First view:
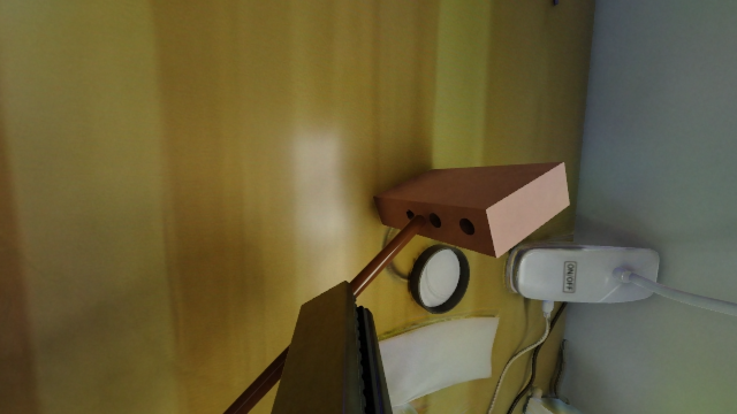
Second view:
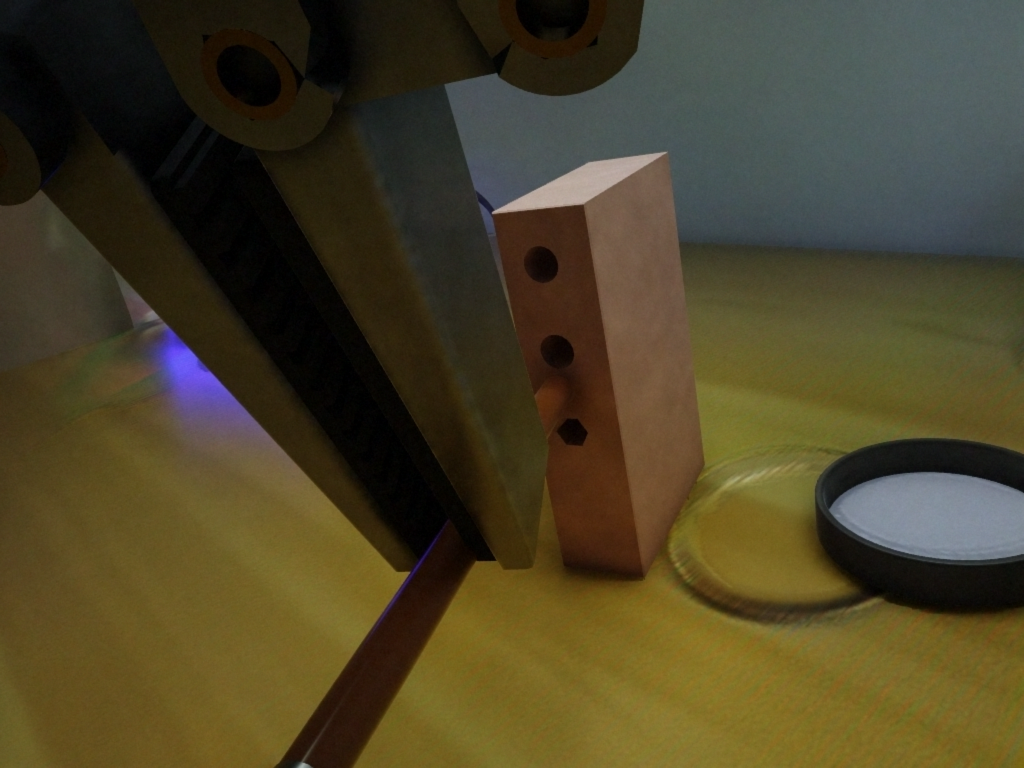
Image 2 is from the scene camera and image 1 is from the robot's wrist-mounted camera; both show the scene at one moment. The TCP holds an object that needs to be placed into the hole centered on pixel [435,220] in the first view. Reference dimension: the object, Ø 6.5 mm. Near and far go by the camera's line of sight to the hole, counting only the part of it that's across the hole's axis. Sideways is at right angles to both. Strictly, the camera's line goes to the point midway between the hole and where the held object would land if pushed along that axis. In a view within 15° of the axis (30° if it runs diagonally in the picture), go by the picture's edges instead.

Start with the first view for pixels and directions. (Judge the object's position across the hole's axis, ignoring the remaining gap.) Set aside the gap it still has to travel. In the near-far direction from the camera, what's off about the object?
It's too far from the camera.
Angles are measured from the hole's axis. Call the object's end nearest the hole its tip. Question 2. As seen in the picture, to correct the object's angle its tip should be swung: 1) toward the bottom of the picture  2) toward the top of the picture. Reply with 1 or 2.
1
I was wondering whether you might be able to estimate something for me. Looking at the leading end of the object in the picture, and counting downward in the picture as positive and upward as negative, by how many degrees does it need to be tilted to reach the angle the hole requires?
+15°
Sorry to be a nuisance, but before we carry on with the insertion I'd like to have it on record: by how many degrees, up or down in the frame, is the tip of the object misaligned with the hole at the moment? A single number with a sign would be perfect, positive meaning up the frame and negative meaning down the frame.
+15°
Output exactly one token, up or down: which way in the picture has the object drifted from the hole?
up
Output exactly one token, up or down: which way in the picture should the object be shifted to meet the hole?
down
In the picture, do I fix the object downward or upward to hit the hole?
Fix it downward in the picture.
